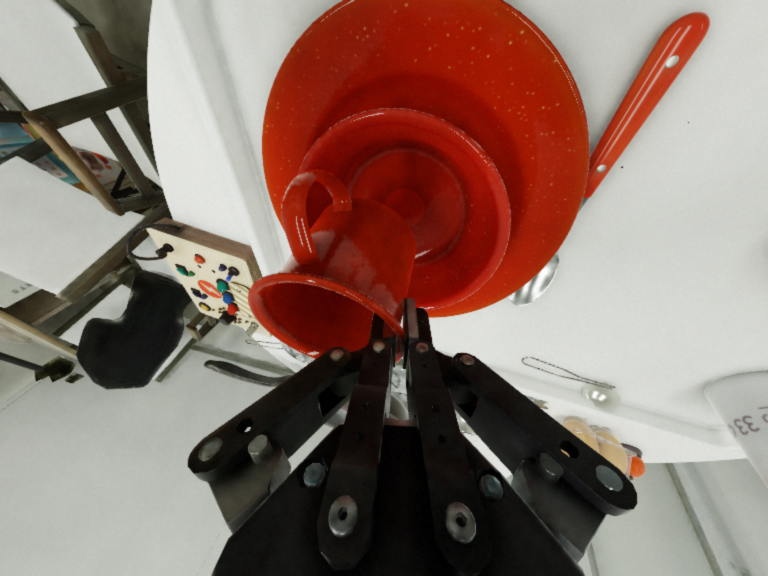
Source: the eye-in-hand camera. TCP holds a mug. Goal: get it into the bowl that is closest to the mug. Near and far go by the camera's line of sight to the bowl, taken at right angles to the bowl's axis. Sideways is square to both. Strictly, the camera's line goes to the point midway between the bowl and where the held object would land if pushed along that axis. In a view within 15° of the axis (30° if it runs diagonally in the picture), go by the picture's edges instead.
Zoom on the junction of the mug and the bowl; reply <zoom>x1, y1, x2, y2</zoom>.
<zoom>230, 0, 610, 380</zoom>
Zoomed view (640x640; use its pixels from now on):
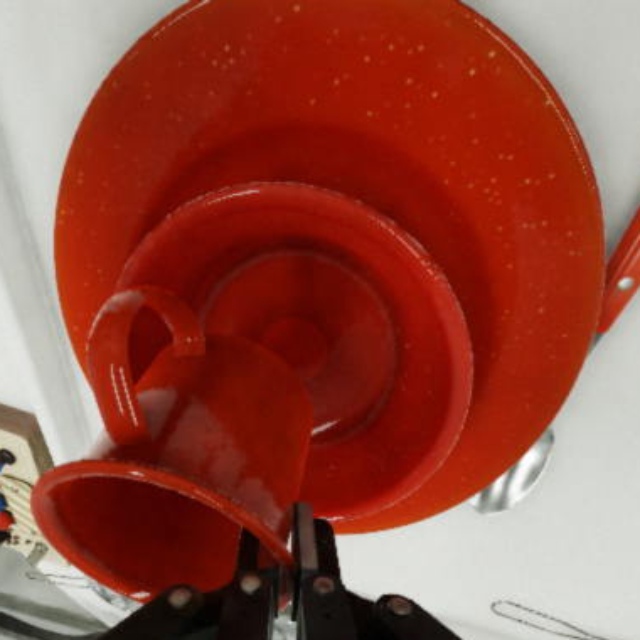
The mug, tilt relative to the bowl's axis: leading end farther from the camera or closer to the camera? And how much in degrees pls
3 degrees closer
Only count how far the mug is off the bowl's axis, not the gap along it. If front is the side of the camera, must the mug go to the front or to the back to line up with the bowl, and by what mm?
To the front, 9.6 mm.
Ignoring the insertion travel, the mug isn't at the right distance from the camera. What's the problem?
It's too far from the camera.
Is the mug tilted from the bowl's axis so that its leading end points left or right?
Left
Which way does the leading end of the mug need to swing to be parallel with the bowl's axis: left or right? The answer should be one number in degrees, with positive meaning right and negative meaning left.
4
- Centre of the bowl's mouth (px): (271, 406)
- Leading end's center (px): (229, 411)
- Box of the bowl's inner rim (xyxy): [115, 200, 460, 520]
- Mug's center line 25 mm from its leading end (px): (213, 447)
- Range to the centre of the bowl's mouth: 18.6 cm
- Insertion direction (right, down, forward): [0.27, -0.67, 0.69]
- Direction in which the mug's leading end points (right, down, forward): [0.23, -0.74, 0.64]
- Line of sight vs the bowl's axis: 35 degrees
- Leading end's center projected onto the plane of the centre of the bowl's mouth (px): (233, 404)
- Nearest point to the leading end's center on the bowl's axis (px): (268, 413)
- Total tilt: 5 degrees
